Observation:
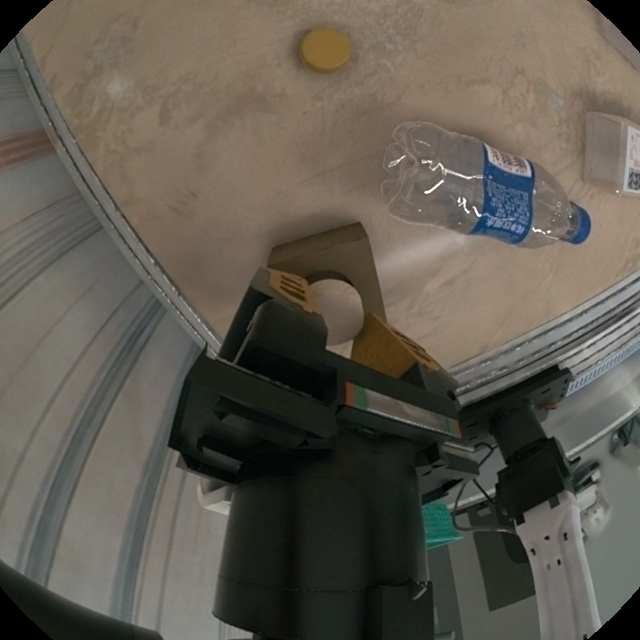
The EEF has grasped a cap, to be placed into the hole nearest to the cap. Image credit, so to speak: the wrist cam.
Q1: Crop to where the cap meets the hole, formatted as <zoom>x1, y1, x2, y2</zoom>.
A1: <zoom>260, 220, 410, 370</zoom>
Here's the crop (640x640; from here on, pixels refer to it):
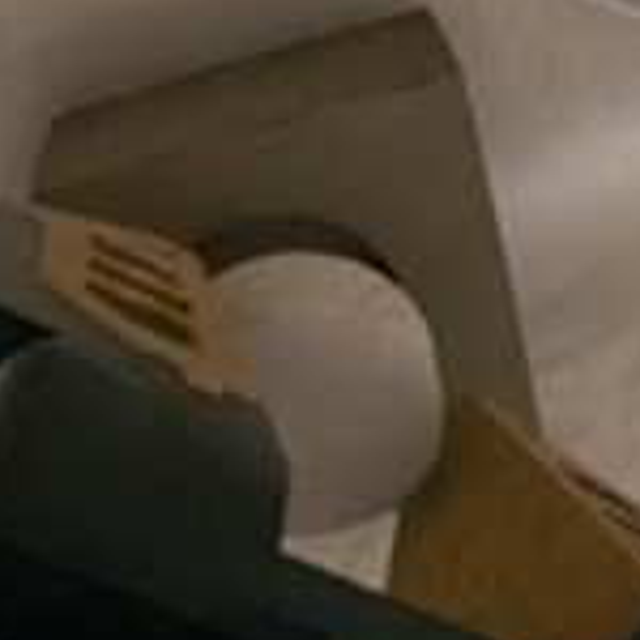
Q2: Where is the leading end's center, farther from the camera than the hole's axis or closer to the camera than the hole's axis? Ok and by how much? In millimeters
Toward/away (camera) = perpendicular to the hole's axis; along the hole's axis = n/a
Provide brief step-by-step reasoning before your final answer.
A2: Leading end at (297, 373), hole at (281, 324)
Gap along the axis ≈ 19.6 mm
Pushed straight in, it lands at (290, 297)
Its miss has a component of 26.0 px closer to the camera
Scale that way ≈ 5.84 px/mm
Offset = 26.0 / 5.84 = 4.5 mm
So: Closer, 4.5 mm
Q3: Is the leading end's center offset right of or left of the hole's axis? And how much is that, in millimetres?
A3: Right, 1.7 mm
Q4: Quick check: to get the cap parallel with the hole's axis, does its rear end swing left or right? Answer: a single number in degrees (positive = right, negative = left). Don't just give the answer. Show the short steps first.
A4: Leading end at (297, 373)
10 mm back along its center line: (300, 417)
If it were straight, that would be at (301, 417)
The difference has a component of 1.2 px left
At about 7.99 px/mm, that's 1.2 / 7.99 = 0.2 mm
Its rear end leans asin(0.2 / 10) = 1° that way, so its leading end points right
So: 1
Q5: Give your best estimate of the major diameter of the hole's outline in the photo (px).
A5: 249 px
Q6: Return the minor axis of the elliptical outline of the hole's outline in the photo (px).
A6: 211 px
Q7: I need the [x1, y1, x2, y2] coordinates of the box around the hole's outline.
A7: [156, 213, 405, 424]
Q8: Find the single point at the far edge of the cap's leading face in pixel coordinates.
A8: (306, 478)
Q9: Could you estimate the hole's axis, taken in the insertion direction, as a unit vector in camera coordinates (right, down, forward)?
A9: [-0.03, -0.60, 0.80]
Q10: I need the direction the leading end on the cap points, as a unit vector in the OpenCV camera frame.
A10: [-0.01, -0.59, 0.81]
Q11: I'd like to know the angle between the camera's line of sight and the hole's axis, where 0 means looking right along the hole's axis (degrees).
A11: 32°
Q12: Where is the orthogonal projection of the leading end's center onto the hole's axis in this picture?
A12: (287, 401)
